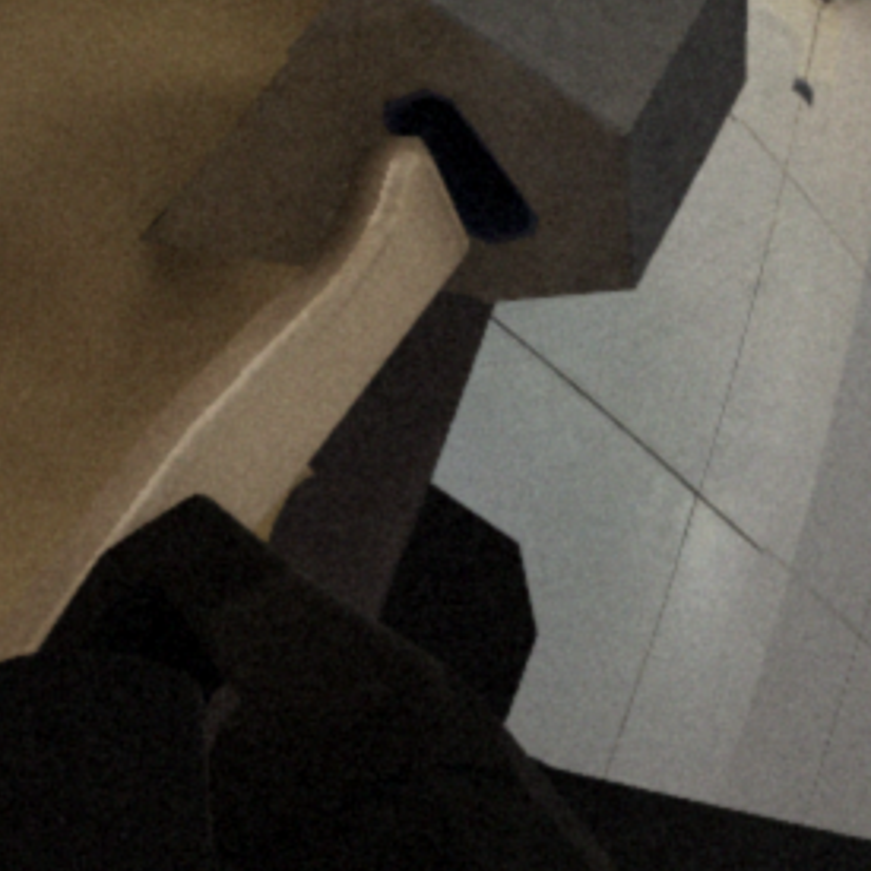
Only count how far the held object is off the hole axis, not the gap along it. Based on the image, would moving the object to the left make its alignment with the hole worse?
Yes

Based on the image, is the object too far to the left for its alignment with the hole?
Yes

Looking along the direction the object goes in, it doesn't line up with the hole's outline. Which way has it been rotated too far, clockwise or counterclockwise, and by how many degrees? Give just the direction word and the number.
clockwise 17

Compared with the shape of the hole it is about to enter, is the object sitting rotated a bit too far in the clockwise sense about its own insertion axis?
Yes

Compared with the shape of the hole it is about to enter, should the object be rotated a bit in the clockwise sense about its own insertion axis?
No

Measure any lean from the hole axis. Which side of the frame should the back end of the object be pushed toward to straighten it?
Right

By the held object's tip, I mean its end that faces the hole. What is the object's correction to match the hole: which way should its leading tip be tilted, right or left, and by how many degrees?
Left, 4 degrees

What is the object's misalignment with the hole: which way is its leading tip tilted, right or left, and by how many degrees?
Right, 4 degrees

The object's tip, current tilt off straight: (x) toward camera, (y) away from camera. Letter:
x

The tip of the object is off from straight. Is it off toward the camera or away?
toward

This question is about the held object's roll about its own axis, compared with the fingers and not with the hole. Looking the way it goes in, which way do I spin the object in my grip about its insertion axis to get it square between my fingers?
Counterclockwise

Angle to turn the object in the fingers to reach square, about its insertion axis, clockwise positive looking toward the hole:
-15°

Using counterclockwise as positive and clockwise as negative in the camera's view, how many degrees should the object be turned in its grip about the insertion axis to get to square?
+15°
